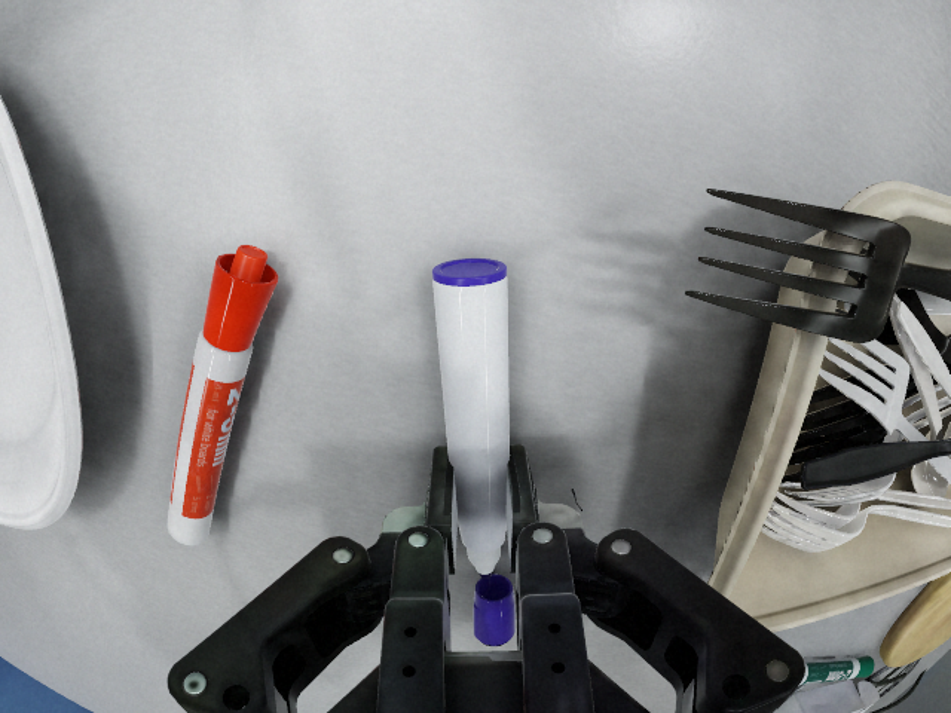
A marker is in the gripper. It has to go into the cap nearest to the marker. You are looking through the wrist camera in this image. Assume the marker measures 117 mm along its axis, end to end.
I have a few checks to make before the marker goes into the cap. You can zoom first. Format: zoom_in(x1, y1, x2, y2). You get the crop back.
zoom_in(420, 480, 570, 630)
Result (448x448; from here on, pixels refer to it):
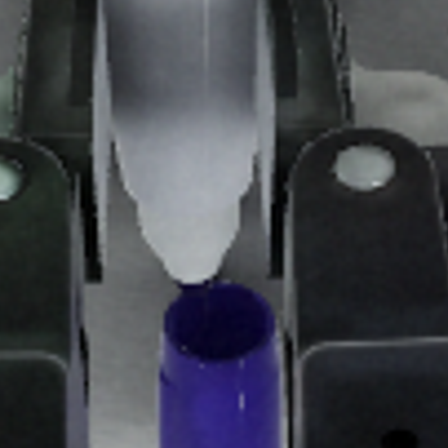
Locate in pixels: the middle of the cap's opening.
[219, 322]
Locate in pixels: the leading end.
[197, 291]
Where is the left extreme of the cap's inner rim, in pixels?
[170, 322]
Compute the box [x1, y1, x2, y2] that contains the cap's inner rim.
[171, 286, 267, 358]
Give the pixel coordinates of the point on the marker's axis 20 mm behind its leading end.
[191, 187]
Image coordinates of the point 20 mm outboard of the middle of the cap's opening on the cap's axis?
[218, 221]
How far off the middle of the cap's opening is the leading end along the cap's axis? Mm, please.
6.9 mm
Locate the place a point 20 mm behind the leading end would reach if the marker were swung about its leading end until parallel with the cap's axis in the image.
[194, 184]
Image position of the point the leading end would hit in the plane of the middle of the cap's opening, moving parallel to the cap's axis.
[197, 324]
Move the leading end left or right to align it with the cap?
Right
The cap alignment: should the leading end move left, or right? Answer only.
Right
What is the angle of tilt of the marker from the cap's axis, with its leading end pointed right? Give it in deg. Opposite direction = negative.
1
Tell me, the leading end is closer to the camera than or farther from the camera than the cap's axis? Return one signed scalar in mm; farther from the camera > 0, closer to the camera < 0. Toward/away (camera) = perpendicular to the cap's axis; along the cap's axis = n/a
-0.2
